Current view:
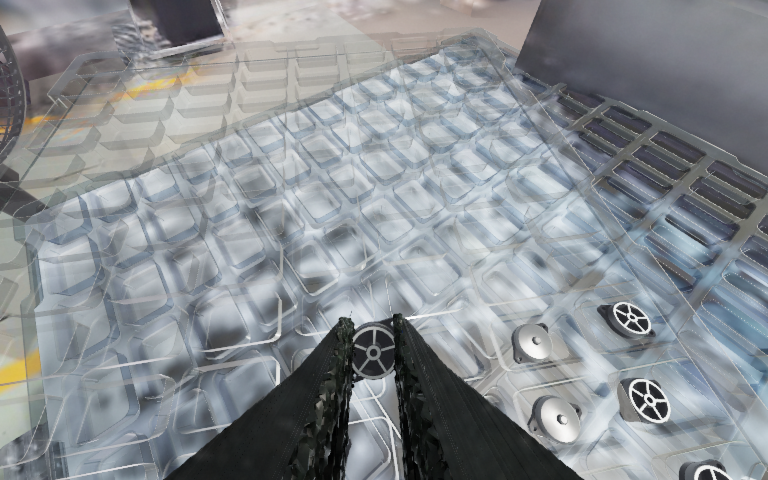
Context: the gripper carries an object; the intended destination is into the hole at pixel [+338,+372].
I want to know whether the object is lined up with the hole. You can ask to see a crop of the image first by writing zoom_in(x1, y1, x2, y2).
zoom_in(210, 230, 460, 480)
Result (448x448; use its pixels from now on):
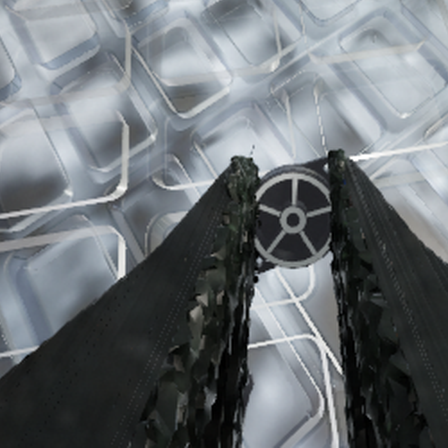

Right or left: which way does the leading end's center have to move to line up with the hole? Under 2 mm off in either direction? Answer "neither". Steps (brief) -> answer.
Leading end at (293, 211), hole at (230, 255)
Gap along the axis ≈ 34.0 mm
Pushed straight in, it lands at (296, 232)
Its miss has a component of 64.9 px right
Scale that way ≈ 3.8 px/mm
Offset = 64.9 / 3.8 = 17.1 mm
Answer: left

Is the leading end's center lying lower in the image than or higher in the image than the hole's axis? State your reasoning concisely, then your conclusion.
Leading end at (293, 211), hole at (230, 255)
Gap along the axis ≈ 34.0 mm
Pushed straight in, it lands at (296, 232)
Its miss has a component of 23.0 px up in the image
Scale that way ≈ 4.17 px/mm
Offset = 23.0 / 4.17 = 5.5 mm
Answer: higher

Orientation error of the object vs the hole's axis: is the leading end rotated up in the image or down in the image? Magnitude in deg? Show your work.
Leading end at (293, 211)
10 mm back along its center line: (292, 224)
If it were straight, that would be at (292, 202)
The difference has a component of 21.9 px down in the image
At about 5.68 px/mm, that's 21.9 / 5.68 = 3.9 mm
Its tail end leans asin(3.9 / 10) = 23° that way, so its leading end points up in the image
Answer: 23 degrees up

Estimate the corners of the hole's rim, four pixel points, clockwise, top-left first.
(148, 215), (302, 189), (318, 298), (148, 330)

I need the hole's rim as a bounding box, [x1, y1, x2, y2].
[148, 189, 318, 330]

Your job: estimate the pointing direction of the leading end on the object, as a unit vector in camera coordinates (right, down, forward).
[-0.02, 0.14, 0.99]

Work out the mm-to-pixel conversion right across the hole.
3.8

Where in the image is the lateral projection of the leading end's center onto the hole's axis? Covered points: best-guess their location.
(208, 240)
